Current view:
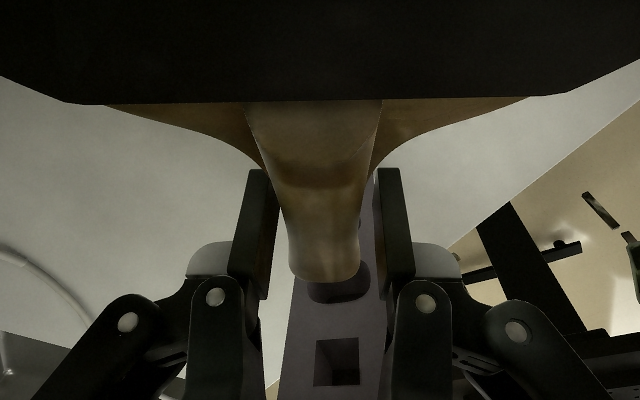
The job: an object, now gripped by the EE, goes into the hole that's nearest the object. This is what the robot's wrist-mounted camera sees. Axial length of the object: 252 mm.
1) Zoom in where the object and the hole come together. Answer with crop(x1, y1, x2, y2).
crop(80, 0, 470, 390)
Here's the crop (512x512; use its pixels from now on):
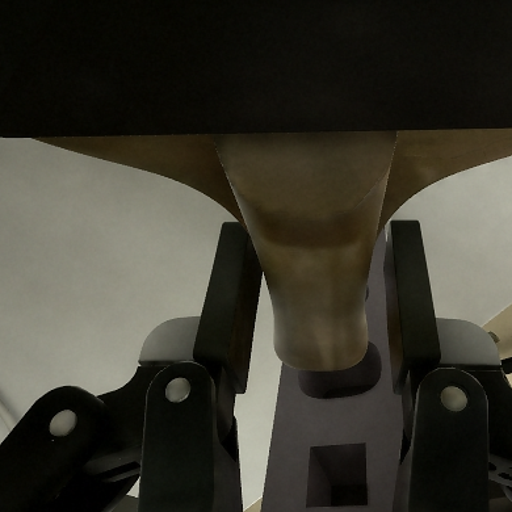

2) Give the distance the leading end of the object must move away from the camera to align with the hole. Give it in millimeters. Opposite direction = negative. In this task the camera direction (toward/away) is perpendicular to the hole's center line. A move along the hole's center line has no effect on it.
+8

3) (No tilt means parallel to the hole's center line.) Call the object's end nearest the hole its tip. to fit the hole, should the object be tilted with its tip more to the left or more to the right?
right

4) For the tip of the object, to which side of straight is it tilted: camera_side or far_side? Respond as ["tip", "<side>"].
["tip", "far_side"]
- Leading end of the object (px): (320, 336)
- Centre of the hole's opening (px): (339, 367)
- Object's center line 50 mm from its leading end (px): (316, 268)
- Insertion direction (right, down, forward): [0.26, 0.75, 0.61]
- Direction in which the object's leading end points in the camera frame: [0.03, 0.50, 0.87]
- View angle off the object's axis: 20°
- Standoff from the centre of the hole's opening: 30 mm
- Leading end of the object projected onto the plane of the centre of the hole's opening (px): (339, 383)
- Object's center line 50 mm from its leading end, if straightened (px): (277, 223)
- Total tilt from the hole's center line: 25°
